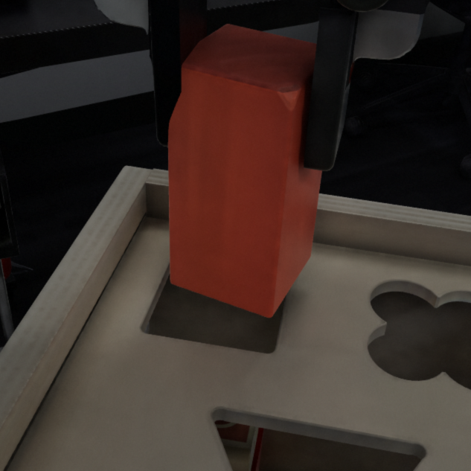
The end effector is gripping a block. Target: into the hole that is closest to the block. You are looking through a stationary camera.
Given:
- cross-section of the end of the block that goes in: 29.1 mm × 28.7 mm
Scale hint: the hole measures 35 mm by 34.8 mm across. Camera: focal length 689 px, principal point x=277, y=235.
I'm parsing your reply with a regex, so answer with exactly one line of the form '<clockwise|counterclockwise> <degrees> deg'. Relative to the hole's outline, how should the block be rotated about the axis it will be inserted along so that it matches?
counterclockwise 14 deg
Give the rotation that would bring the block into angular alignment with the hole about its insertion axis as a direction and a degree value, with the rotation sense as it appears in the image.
anticlockwise 14 deg
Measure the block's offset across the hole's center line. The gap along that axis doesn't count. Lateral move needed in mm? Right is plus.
-6 mm
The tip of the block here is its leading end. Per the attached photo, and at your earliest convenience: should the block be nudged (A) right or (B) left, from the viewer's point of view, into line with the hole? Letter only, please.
B
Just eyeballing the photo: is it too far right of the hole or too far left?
It's too far right.
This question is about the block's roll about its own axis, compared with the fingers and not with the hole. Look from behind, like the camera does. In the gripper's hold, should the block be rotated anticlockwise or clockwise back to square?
It should be rotated anticlockwise by 13 degrees.
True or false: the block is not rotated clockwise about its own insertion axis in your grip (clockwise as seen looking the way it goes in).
False
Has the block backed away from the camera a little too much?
Yes
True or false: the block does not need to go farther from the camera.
True
